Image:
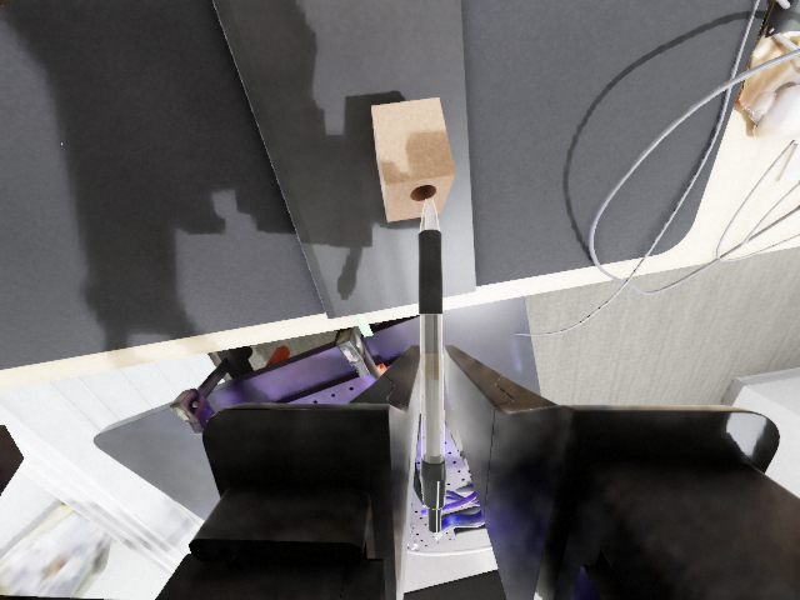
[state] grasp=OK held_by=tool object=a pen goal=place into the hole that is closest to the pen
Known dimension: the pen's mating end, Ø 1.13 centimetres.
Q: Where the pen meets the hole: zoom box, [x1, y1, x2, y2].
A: [370, 160, 510, 300]
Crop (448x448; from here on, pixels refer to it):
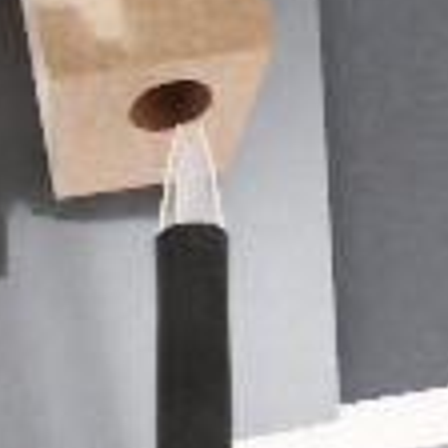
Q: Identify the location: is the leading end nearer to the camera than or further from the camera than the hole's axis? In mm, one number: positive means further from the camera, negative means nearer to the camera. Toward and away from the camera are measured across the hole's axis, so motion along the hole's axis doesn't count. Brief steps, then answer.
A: Leading end at (189, 126), hole at (170, 107)
Gap along the axis ≈ 6.2 mm
Pushed straight in, it lands at (182, 89)
Its miss has a component of 13.9 px nearer to the camera
Scale that way ≈ 3.63 px/mm
Offset = 13.9 / 3.63 = 3.8 mm
=> -3.8
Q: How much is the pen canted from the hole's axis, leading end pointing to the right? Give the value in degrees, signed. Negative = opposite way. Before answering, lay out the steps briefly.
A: Leading end at (189, 126)
30 mm back along its center line: (192, 322)
If it were straight, that would be at (227, 317)
The difference has a component of 35.1 px to the left
At about 7.02 px/mm, that's 35.1 / 7.02 = 5.0 mm
Its back end leans asin(5.0 / 30) = 10° that way, so its leading end points to the right
=> 10
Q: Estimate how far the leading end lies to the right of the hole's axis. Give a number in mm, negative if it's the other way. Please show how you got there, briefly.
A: Leading end at (189, 126), hole at (170, 107)
Gap along the axis ≈ 6.2 mm
Pushed straight in, it lands at (182, 89)
Its miss has a component of 14.8 px to the right
Scale that way ≈ 6.65 px/mm
Offset = 14.8 / 6.65 = 2.2 mm
=> 2.2
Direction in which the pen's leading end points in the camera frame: [0.00, -0.99, 0.12]
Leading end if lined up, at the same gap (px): (177, 143)
